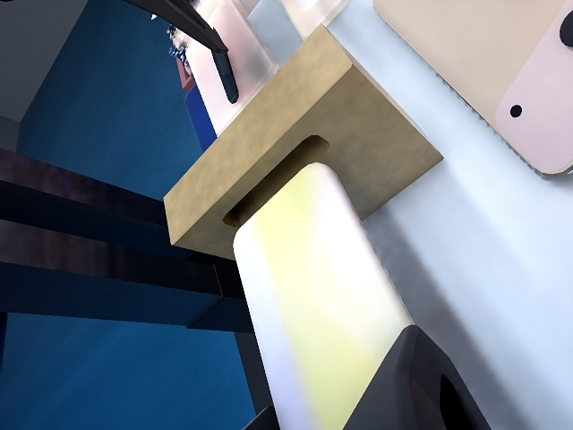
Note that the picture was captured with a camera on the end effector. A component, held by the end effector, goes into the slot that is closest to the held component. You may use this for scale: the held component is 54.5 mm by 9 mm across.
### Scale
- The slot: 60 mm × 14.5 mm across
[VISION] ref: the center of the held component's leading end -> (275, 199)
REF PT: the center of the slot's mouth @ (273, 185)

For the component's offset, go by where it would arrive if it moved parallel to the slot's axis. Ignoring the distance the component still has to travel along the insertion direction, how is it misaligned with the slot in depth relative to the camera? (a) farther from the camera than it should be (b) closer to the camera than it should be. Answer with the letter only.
b

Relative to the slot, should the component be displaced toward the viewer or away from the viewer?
Away from the viewer

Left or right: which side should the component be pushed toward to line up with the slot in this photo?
right

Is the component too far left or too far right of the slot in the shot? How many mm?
Left, 1 mm

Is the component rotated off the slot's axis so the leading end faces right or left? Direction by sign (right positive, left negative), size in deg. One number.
1

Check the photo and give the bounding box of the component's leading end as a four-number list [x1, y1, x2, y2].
[237, 162, 317, 232]

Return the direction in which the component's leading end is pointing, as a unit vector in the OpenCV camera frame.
[-0.29, -0.77, 0.57]

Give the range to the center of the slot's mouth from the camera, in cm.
16.6 cm

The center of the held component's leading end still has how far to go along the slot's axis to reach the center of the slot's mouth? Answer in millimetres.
13 mm

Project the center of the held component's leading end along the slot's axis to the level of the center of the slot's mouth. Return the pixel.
(266, 176)
